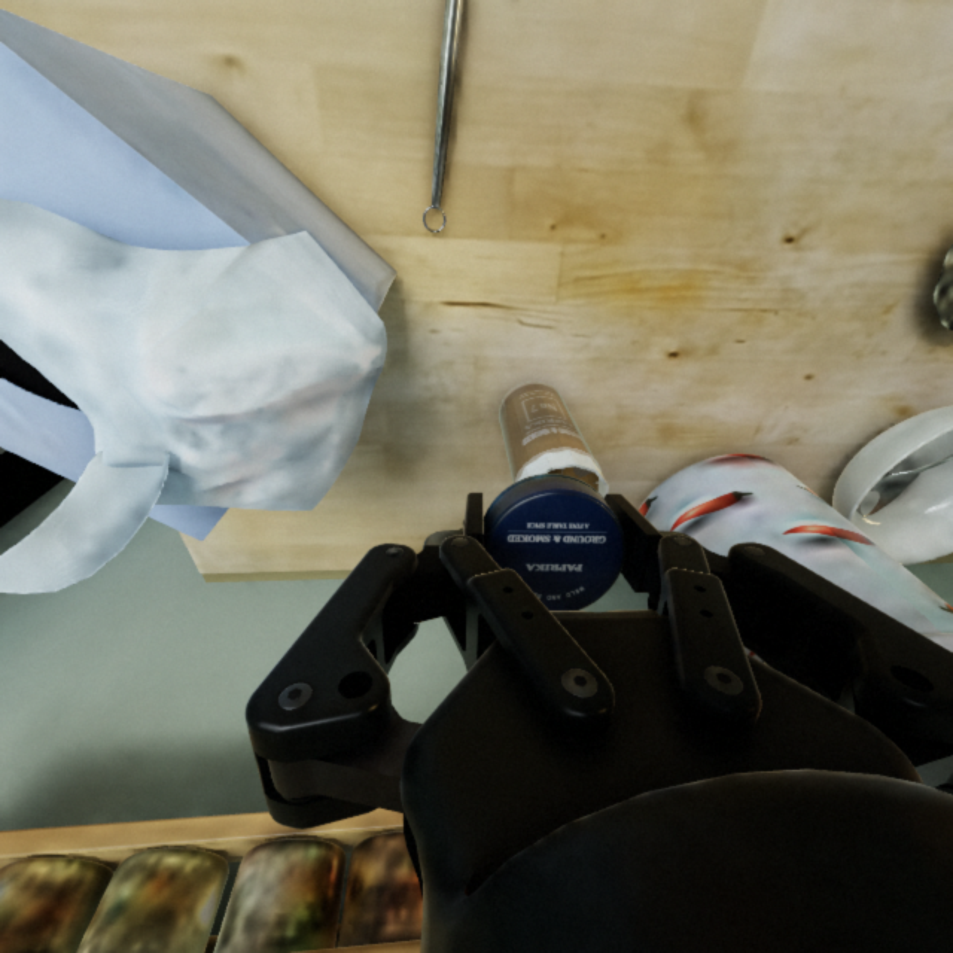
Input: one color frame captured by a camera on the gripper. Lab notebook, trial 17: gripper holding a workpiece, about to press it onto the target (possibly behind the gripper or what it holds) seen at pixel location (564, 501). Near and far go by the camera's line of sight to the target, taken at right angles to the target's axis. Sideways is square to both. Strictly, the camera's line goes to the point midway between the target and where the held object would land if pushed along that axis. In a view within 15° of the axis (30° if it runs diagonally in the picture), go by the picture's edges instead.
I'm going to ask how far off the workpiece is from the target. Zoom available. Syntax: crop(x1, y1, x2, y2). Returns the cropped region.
crop(310, 290, 660, 640)
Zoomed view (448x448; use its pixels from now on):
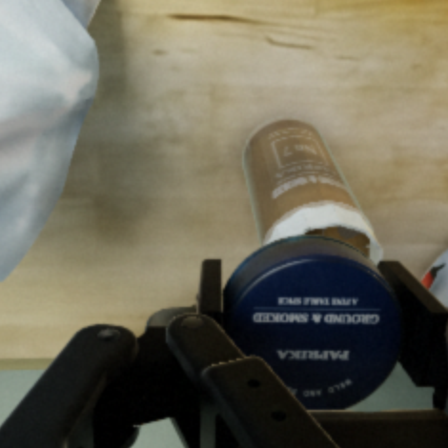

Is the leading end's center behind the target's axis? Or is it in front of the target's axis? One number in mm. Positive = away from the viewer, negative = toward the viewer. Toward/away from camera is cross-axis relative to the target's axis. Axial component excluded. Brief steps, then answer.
Leading end at [303, 314], target at [325, 270]
Gap along the axis ≈ 43.8 mm
Pushed straight on, it lands at [279, 233]
Its miss has a component of 50.3 px toward the viewer
Scale that way ≈ 2.04 px/mm
Offset = 50.3 / 2.04 = 24.7 mm
Answer: -24.7

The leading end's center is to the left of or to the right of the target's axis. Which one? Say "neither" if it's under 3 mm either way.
left

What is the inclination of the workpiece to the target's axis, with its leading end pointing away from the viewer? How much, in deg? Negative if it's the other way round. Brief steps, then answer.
If it were straight, the workpiece would be seen about 45° from end-on
It's seen about 29° from end-on
Its back end leans 45 - 29 = 16° toward the viewer, so its leading end points away from the viewer
Answer: 16
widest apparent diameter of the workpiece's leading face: 172 px
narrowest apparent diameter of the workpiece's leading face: 151 px
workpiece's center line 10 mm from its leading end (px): [309, 331]
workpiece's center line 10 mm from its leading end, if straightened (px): [310, 338]
